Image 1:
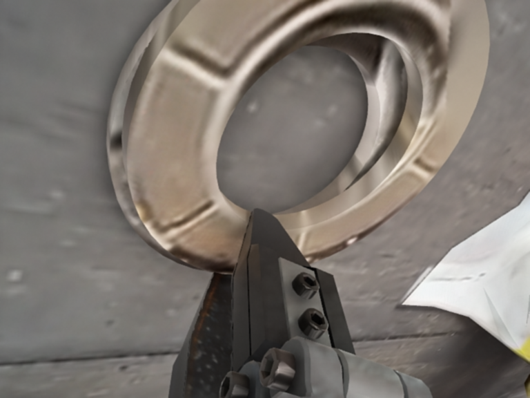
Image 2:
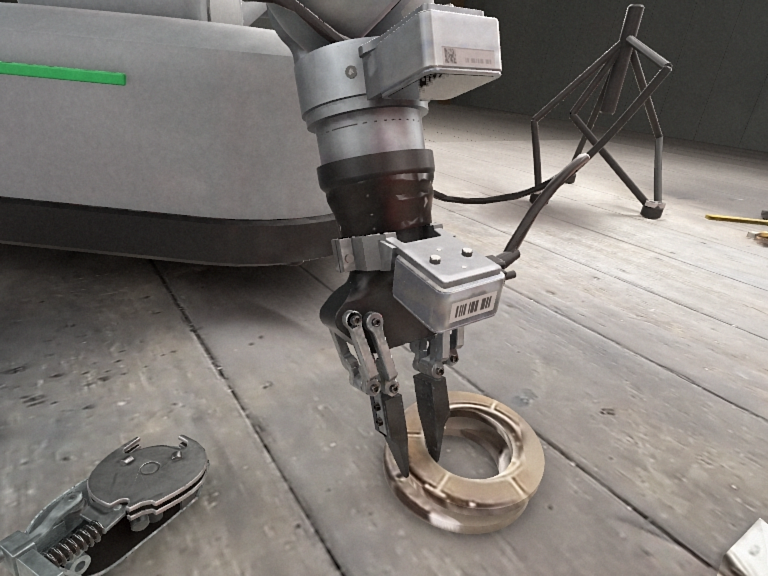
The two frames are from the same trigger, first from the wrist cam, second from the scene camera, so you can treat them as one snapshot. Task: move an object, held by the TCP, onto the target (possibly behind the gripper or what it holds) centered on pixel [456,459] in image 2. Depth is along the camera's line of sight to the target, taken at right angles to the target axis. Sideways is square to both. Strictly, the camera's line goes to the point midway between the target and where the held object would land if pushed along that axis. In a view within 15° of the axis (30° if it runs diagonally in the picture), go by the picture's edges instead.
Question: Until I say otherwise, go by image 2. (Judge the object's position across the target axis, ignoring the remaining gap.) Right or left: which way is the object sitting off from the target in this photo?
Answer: right

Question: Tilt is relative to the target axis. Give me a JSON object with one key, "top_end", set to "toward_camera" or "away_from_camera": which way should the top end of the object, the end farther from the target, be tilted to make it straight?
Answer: {"top_end": "away_from_camera"}

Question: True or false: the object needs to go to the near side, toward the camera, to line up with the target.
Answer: True

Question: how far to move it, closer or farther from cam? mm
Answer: closer, 7 mm
